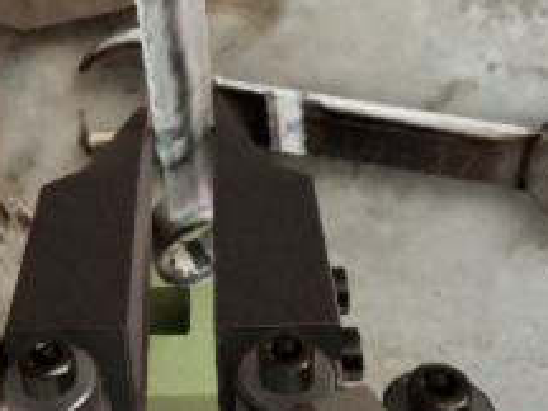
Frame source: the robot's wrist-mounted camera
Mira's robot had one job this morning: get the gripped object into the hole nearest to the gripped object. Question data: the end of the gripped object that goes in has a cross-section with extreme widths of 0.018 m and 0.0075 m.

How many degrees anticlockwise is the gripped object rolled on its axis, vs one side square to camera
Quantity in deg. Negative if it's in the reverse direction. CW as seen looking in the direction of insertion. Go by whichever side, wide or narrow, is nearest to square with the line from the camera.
18
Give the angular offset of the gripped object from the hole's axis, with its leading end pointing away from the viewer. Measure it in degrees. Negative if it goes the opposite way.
-1
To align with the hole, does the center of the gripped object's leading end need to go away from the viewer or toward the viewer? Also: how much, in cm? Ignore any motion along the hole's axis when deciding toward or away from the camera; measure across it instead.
0.62 cm away
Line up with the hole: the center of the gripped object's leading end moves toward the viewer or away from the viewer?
away
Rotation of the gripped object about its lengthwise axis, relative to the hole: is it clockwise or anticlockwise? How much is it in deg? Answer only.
25 degrees anticlockwise
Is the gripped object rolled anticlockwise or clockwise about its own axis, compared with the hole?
anticlockwise
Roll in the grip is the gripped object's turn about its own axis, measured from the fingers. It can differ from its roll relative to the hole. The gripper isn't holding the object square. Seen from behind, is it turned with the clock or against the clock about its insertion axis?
It's turned against the clock.
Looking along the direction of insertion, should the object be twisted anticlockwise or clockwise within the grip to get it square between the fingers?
clockwise
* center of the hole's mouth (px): x=136, y=311
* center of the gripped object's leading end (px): x=199, y=267
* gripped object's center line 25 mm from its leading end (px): x=186, y=171
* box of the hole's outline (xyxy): [79, 285, 190, 337]
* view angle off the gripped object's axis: 37 degrees
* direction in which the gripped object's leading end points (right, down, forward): [0.10, 0.78, 0.61]
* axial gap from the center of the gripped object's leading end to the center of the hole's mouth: 1.99 cm
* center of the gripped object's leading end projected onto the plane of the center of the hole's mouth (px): x=204, y=328
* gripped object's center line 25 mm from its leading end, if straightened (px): x=190, y=173
